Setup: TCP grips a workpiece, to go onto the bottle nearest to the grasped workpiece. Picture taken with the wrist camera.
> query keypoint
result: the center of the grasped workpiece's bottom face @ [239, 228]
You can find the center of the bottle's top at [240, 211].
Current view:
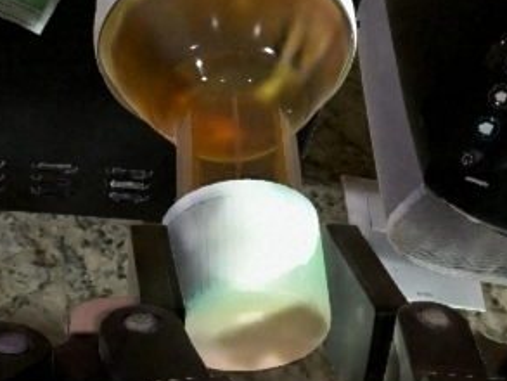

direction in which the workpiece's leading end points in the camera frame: [0.02, -0.84, 0.54]

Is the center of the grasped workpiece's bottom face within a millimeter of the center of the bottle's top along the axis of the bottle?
no
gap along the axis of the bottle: 7.8 mm
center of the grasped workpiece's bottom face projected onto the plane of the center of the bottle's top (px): [237, 198]

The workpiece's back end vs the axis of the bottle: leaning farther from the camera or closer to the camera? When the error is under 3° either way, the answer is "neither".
neither

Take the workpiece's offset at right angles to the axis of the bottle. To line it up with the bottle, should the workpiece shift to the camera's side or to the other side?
the other side

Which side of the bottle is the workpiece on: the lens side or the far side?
the lens side
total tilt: 1°
